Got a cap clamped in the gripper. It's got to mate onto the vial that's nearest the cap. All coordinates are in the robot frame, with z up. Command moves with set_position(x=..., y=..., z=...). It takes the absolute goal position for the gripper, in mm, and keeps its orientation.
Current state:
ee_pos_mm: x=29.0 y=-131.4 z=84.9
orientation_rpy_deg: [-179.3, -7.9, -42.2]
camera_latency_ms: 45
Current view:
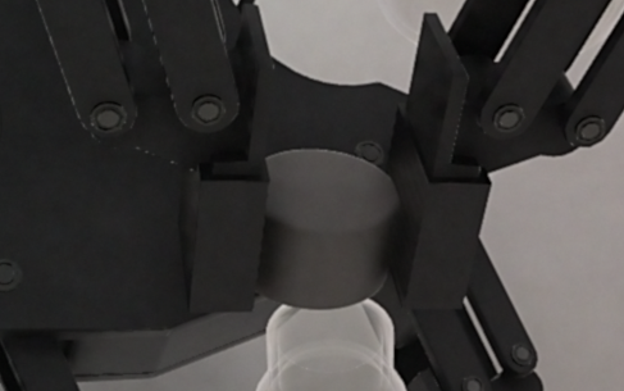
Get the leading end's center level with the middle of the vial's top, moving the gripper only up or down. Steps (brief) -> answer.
Now at x=29.0 y=-131.4 z=84.9
Move by x=0.0 y=0.0 z=-3.0
x: 29.0 + 0.0 = 29.0
y: -131.4 + 0.0 = -131.4
z: 84.9 - 3.0 = 81.9
Answer: set_position(x=29.0, y=-131.4, z=81.9)
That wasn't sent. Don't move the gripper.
set_position(x=29.0, y=-131.4, z=84.9)
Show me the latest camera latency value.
45 ms
